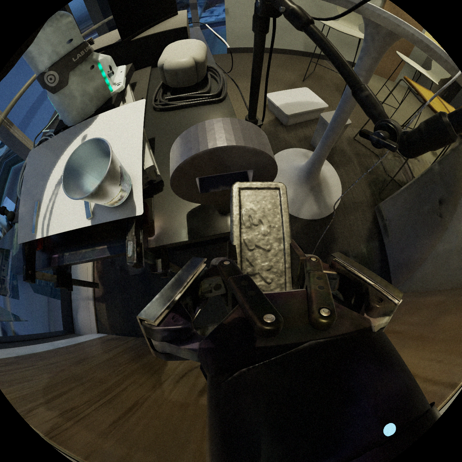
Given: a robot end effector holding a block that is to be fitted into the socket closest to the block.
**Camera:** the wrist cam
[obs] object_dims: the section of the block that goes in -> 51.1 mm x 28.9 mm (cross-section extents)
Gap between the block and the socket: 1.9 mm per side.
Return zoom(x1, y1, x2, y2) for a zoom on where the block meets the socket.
zoom(170, 160, 350, 340)
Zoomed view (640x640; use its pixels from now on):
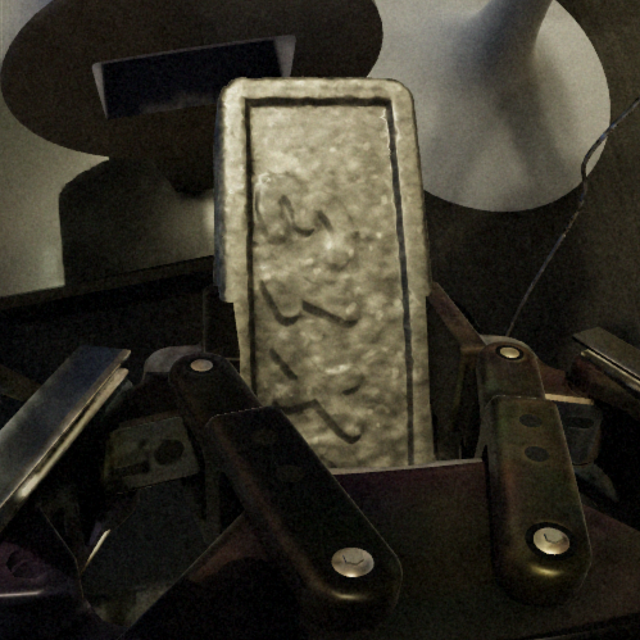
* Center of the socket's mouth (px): (195, 78)
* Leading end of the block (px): (308, 94)
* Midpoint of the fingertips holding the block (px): (318, 315)
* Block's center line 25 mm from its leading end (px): (314, 183)
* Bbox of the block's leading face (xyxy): [225, 71, 401, 115]
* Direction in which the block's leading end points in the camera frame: [-0.02, -0.98, 0.18]
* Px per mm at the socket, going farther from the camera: 1.8
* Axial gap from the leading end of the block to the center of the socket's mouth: 12 mm
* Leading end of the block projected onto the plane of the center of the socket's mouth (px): (299, 58)
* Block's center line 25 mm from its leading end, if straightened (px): (328, 179)
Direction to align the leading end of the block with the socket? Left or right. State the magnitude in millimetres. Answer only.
30 mm left
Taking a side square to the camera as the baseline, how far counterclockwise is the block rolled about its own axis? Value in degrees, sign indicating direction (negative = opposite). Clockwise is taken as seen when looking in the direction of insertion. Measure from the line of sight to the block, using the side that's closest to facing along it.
-10
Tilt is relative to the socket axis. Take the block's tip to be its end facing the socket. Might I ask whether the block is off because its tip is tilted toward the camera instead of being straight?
Yes
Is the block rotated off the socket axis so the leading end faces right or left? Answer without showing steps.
Right
